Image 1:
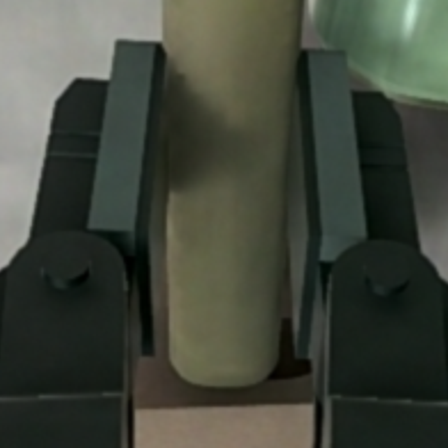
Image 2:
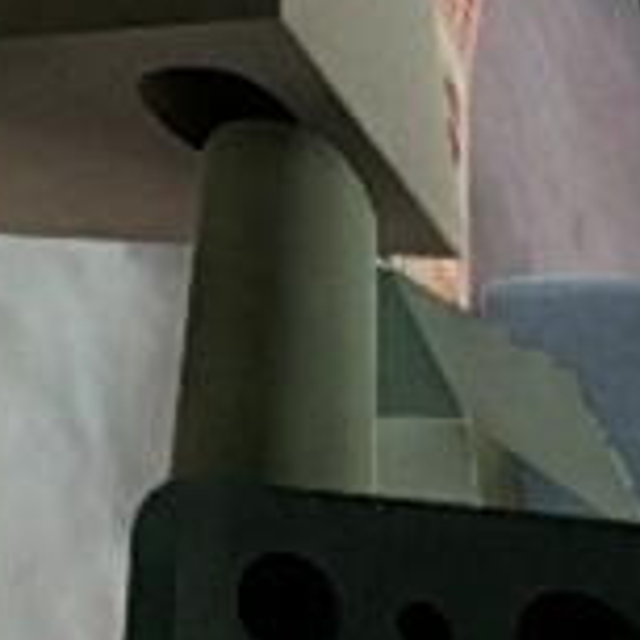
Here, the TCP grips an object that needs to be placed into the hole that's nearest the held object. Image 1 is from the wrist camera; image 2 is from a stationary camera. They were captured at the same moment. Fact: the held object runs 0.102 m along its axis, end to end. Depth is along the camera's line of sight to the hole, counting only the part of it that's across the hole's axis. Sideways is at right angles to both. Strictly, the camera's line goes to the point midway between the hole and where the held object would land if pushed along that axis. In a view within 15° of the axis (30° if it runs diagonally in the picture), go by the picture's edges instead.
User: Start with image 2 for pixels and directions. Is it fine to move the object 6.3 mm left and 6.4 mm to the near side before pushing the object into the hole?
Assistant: No. Tilt the object's tail end 3° right and 6° to the far side, pivoting on its leading end. Then make that move, and guide it straight in.
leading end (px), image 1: (224, 359)
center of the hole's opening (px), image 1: (274, 348)
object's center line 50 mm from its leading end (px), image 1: (230, 112)
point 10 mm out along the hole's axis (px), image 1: (270, 307)
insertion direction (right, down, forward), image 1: [0.02, 0.68, 0.73]
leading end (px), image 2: (288, 169)
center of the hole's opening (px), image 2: (220, 115)
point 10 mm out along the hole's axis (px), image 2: (219, 204)
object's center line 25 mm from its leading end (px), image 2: (276, 404)
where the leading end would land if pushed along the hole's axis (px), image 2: (288, 157)
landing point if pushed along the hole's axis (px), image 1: (225, 364)

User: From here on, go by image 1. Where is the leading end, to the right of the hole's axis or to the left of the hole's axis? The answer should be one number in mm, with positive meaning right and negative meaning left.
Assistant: -8.7

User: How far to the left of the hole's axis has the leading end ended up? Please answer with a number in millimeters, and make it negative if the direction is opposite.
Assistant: 8.7
